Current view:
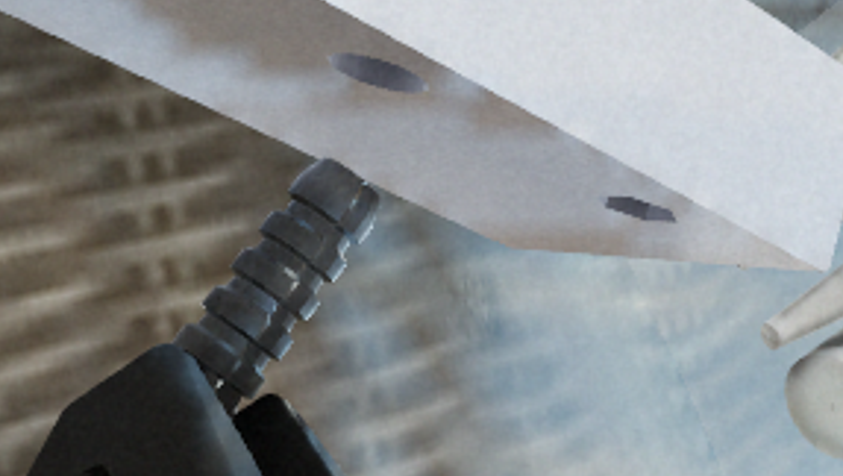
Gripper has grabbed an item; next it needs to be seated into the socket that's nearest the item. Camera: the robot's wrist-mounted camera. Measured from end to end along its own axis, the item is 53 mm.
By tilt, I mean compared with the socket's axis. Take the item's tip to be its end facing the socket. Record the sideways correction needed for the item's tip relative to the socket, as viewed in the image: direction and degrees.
Left, 19°

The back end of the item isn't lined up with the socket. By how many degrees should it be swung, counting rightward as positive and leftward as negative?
+19°

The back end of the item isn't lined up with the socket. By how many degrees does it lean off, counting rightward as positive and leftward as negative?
-19°

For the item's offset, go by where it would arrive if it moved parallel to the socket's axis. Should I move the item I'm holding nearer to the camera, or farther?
I should move it nearer.

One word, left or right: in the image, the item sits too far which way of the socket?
right
